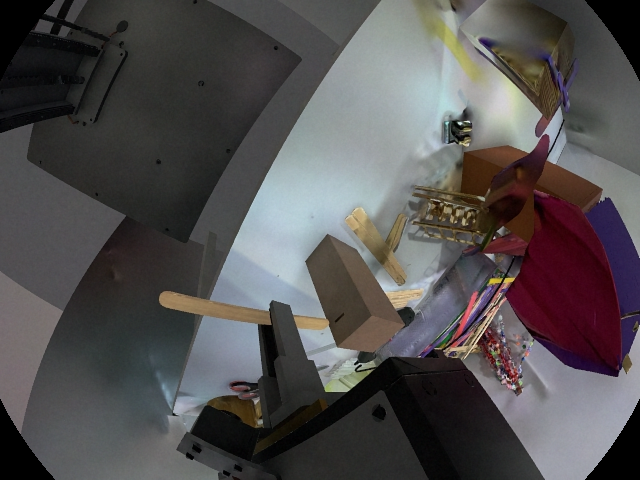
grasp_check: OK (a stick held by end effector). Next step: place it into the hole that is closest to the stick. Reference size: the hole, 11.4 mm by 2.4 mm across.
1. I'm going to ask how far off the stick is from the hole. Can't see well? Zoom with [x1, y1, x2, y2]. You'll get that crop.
[270, 290, 370, 390]
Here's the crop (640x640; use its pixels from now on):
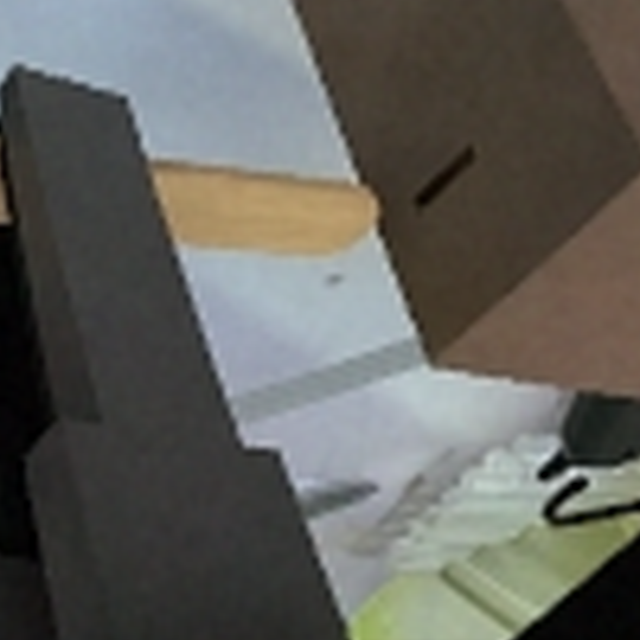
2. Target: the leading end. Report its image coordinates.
x=370, y=223
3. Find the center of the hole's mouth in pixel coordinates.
x=443, y=179
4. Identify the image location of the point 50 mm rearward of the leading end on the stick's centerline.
x=15, y=185
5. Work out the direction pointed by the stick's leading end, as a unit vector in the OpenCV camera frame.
[0.75, 0.28, 0.59]
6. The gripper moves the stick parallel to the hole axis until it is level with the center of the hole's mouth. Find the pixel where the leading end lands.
x=386, y=227
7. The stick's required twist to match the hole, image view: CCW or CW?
CW
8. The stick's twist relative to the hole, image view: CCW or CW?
CCW
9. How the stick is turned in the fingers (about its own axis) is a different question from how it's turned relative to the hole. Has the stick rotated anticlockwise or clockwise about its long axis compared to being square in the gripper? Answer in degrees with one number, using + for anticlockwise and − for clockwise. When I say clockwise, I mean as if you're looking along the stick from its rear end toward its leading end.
7
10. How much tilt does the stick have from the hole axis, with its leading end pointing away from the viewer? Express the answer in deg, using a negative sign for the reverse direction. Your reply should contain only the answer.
3
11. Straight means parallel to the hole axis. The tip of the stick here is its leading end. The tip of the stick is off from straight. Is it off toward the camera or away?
away
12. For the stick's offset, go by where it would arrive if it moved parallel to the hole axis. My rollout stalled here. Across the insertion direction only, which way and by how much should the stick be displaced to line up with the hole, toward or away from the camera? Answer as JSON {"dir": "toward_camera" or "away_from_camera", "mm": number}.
{"dir": "toward_camera", "mm": 7.8}
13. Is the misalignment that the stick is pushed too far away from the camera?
Yes
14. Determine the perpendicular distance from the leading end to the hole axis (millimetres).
10.8 mm
